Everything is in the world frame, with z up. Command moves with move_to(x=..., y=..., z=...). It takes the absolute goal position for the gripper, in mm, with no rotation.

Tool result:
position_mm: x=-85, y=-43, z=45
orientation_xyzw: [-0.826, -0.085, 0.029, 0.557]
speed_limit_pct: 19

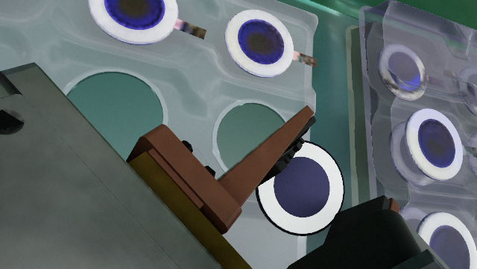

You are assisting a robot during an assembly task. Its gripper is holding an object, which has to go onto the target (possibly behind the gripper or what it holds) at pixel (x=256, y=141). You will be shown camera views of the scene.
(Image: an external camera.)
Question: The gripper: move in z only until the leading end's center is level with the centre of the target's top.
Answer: move_to(x=-85, y=-43, z=30)
